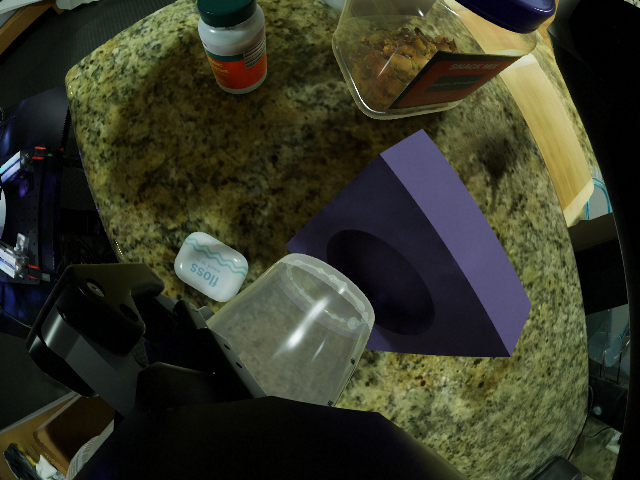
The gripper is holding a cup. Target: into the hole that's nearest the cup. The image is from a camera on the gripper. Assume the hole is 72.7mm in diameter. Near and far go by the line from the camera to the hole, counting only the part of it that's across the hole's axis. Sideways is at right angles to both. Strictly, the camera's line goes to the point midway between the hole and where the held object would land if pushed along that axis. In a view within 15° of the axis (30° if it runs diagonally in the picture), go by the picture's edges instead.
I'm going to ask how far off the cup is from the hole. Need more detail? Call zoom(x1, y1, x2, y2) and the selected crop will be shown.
zoom(230, 150, 530, 450)
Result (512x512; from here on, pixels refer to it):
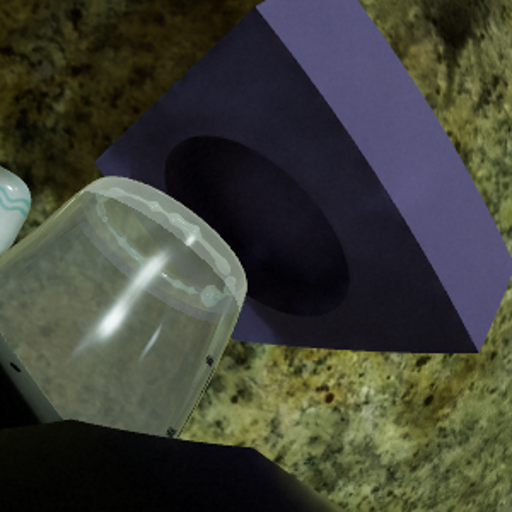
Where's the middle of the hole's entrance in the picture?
(248, 234)
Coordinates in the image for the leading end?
(169, 238)
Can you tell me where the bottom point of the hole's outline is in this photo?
(325, 315)
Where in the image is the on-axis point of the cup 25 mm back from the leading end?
(128, 292)
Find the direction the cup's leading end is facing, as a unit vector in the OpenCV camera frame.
[0.58, -0.67, 0.47]
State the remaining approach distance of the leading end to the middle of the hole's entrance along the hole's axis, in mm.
10 mm
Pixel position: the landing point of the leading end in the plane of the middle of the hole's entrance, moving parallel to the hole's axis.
(187, 222)
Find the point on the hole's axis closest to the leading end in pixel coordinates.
(229, 253)
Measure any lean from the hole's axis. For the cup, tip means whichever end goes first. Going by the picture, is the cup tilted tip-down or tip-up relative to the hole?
tip-up
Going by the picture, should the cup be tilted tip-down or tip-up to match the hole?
tip-down
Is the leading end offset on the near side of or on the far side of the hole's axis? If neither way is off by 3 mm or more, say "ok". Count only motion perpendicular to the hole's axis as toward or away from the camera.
Far side
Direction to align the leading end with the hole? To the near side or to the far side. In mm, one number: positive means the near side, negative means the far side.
+26
